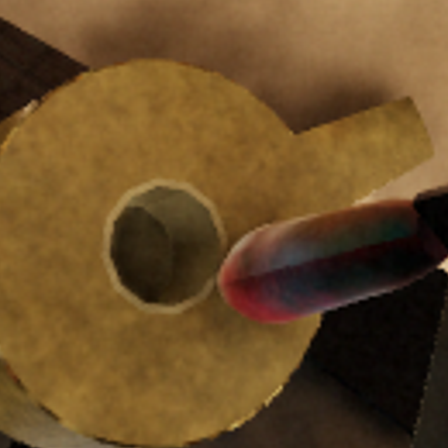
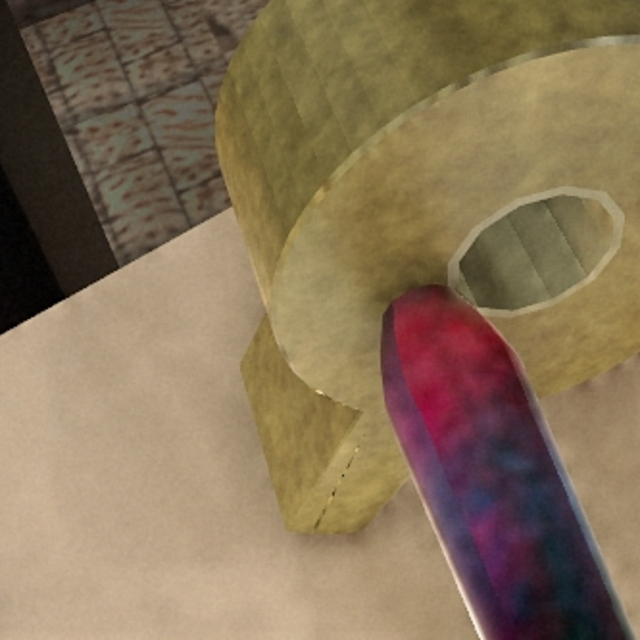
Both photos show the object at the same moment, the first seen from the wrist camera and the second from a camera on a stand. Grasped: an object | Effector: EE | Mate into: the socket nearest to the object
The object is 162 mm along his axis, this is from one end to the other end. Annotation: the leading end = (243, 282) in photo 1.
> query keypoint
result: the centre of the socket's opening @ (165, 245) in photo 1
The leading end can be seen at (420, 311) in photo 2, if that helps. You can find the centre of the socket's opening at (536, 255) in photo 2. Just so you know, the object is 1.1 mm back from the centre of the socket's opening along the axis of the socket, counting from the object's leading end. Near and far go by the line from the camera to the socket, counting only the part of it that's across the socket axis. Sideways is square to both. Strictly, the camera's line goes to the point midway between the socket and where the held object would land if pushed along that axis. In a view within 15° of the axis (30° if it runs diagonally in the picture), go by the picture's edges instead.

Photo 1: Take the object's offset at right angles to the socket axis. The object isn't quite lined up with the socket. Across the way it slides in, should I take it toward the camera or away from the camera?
toward

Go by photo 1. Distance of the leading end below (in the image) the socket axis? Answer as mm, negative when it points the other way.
+9.7

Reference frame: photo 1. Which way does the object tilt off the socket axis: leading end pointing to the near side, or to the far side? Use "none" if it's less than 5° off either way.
none
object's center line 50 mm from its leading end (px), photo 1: (398, 240)
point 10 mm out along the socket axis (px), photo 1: (190, 237)
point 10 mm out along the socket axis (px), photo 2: (571, 319)
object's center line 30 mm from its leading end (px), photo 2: (517, 539)
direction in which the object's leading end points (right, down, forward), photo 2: [-0.26, -0.65, 0.71]
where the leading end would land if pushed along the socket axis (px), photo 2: (417, 304)
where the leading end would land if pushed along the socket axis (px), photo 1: (240, 282)

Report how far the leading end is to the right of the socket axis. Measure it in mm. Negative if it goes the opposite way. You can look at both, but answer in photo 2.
-15.4

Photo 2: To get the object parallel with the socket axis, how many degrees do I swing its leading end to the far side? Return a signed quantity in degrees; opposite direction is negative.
+1
